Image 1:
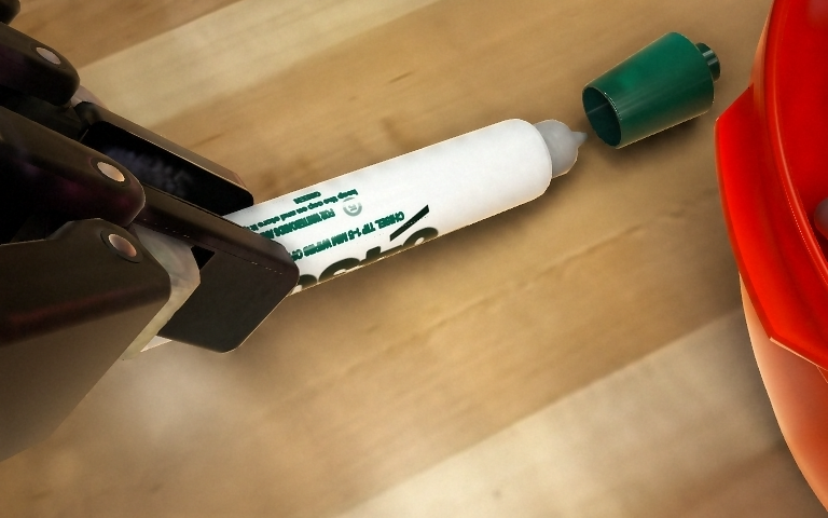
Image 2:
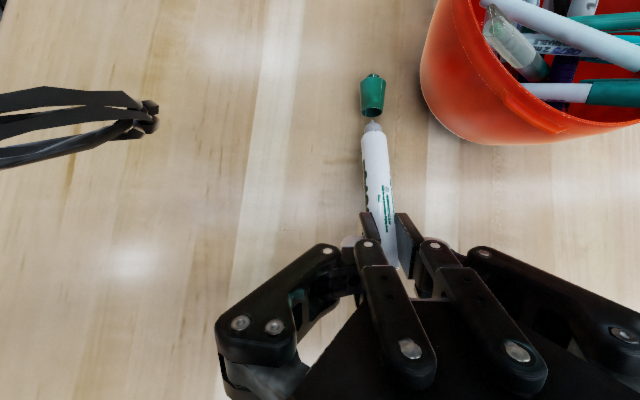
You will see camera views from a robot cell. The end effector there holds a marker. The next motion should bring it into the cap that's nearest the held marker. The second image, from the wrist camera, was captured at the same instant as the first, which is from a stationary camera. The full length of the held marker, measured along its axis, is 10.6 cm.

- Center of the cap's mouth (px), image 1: (601, 116)
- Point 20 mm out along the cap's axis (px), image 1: (522, 158)
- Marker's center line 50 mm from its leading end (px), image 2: (377, 181)

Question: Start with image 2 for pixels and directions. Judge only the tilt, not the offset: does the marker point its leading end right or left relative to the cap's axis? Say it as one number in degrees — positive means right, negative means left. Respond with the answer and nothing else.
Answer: -5.2

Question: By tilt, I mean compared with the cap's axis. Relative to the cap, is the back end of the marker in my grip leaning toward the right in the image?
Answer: Yes
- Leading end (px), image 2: (372, 120)

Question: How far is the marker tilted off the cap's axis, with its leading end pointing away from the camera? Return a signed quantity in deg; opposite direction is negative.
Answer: 13.6

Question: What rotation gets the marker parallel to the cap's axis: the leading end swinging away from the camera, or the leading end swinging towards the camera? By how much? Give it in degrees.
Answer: Towards, 13.6°
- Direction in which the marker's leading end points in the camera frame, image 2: [0.01, -0.92, 0.39]
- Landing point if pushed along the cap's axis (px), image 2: (372, 114)
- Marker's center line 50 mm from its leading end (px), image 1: (383, 210)
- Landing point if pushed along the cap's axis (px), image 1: (603, 126)
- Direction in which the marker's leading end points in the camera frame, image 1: [0.86, -0.34, 0.39]

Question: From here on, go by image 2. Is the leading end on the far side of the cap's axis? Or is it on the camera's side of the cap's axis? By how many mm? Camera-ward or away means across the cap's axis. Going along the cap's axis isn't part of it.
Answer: Far side, 2.4 mm

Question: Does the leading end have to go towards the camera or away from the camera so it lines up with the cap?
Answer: Towards
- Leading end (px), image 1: (585, 135)
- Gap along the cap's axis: 4.5 mm
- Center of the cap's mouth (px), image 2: (371, 112)
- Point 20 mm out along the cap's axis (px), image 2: (371, 139)
